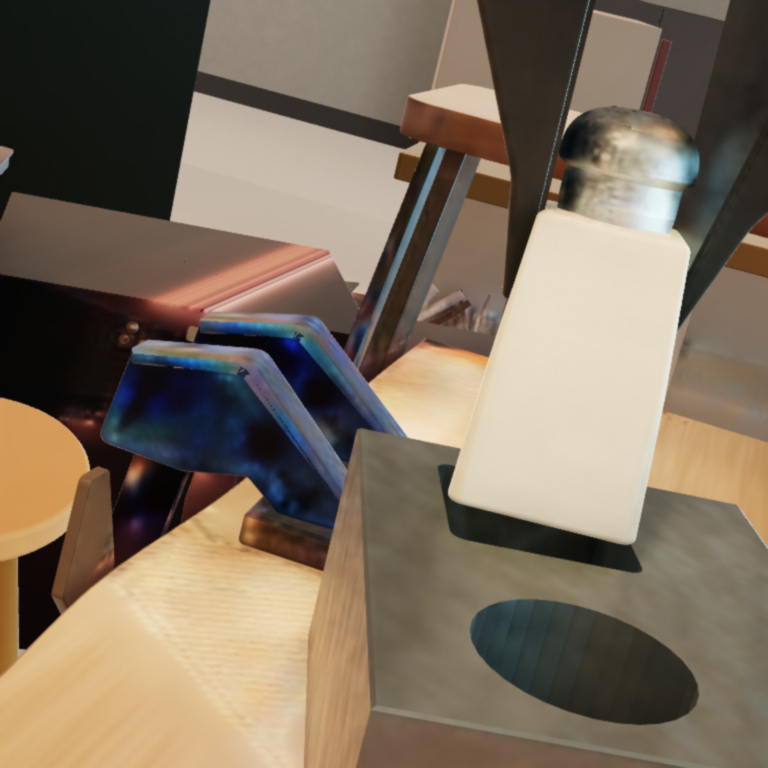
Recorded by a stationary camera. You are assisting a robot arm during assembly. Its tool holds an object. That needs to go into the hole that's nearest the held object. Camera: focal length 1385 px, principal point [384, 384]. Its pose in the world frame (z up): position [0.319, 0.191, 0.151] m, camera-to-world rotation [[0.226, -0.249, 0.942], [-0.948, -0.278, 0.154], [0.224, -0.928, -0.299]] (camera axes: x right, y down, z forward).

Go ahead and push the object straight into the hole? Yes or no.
No. Swing the object's back end 3.7° to the near side, pivoting on its leading end. Roll it 11.0° counterclockwise, as seen from its back end. Shift the object 0.0007 m to the far side. Then guide it straight in.
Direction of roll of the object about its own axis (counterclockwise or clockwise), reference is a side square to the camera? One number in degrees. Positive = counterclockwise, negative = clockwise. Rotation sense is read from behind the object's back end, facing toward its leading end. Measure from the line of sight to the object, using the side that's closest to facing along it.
2.6
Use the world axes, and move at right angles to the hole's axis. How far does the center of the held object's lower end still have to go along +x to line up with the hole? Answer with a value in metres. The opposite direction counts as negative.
0.0007
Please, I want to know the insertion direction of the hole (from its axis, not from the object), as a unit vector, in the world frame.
[0.00, 0.00, -1.00]
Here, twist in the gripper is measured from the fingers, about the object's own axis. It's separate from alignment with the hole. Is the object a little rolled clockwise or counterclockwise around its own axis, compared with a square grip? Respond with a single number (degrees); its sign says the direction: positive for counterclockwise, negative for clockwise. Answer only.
-8.0
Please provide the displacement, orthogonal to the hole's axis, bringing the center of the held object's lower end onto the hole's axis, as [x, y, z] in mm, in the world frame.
[0.7, 0.3, 0.0]
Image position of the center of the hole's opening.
[535, 515]
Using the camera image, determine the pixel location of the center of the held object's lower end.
[541, 497]
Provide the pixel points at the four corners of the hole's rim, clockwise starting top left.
[436, 462], [607, 496], [645, 575], [451, 537]
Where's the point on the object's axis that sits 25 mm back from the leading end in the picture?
[573, 376]
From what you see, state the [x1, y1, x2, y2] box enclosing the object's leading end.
[445, 452, 634, 549]
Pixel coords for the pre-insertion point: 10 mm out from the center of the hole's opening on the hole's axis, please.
[548, 469]
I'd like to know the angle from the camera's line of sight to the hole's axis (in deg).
69.0
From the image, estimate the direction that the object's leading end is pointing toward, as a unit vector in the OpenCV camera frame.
[-0.21, 0.95, 0.23]
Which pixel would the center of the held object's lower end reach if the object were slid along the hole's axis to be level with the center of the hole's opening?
[536, 517]
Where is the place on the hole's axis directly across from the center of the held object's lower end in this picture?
[540, 496]
